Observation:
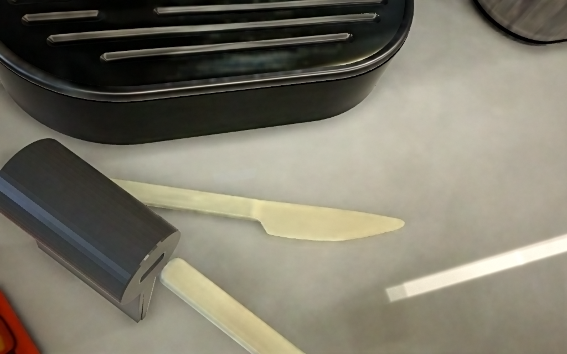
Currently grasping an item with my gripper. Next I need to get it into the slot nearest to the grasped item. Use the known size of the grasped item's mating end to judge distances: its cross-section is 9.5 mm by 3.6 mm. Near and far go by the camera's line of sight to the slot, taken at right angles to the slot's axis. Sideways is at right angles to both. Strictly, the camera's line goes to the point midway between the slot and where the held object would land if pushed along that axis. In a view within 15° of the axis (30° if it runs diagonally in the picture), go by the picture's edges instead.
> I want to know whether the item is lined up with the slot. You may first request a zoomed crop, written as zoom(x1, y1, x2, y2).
zoom(130, 190, 270, 330)
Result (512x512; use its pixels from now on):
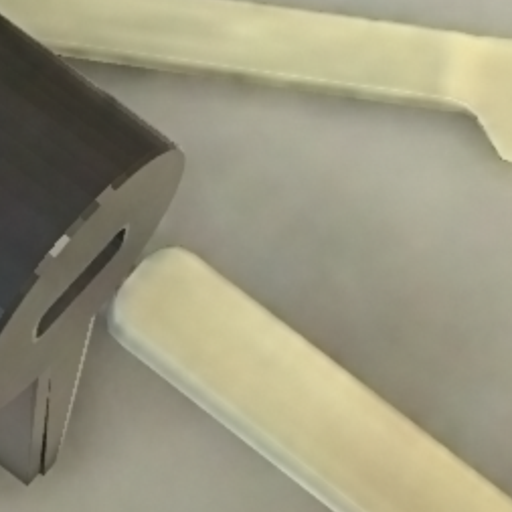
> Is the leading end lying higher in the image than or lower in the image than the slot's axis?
higher
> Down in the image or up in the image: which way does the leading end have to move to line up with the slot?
down
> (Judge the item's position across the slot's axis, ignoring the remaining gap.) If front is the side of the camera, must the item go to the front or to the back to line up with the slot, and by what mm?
To the back, 2 mm.
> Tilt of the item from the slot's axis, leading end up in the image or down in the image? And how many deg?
1 degree up
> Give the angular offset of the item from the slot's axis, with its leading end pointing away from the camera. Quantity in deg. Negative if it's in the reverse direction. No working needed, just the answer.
-6
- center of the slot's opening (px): [81, 282]
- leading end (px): [130, 276]
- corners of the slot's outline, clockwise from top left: [126, 222], [121, 247], [35, 343], [38, 319]
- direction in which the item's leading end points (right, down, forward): [-0.79, -0.61, 0.02]
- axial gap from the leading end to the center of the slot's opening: 3 mm
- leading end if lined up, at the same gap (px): [112, 305]
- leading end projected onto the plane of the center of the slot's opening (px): [99, 253]
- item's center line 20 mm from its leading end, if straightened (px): [324, 420]
